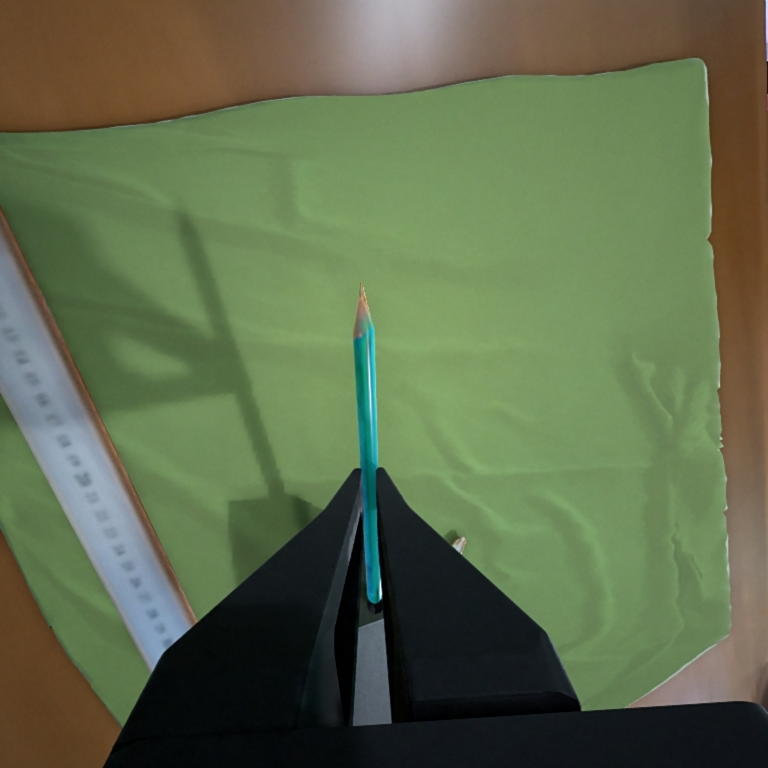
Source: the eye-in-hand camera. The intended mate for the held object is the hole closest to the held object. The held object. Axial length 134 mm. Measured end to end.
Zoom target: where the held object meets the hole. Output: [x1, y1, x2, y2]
[330, 500, 460, 630]
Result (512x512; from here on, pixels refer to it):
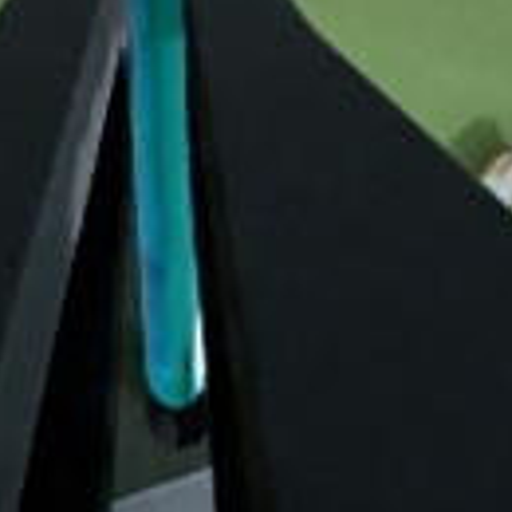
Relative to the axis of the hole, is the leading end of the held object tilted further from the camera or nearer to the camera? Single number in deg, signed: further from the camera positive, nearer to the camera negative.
13
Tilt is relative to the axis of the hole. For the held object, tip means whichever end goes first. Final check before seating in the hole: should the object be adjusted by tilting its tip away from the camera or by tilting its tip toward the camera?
It should be adjusted by tilting its tip 13° toward the camera.
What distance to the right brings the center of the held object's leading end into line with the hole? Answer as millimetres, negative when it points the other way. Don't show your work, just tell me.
0.2
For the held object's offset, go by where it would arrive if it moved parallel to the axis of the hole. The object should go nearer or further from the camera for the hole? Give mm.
Nearer, 1.8 mm.
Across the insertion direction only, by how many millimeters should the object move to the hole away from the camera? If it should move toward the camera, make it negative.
-1.8 mm
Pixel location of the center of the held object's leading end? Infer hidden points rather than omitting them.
[175, 377]
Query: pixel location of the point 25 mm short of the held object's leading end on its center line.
[168, 219]
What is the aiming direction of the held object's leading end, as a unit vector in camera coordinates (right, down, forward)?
[0.02, 0.93, 0.36]
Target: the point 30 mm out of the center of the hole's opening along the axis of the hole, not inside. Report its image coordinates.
[171, 170]
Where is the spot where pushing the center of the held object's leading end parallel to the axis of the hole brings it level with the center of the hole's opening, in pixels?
[175, 400]
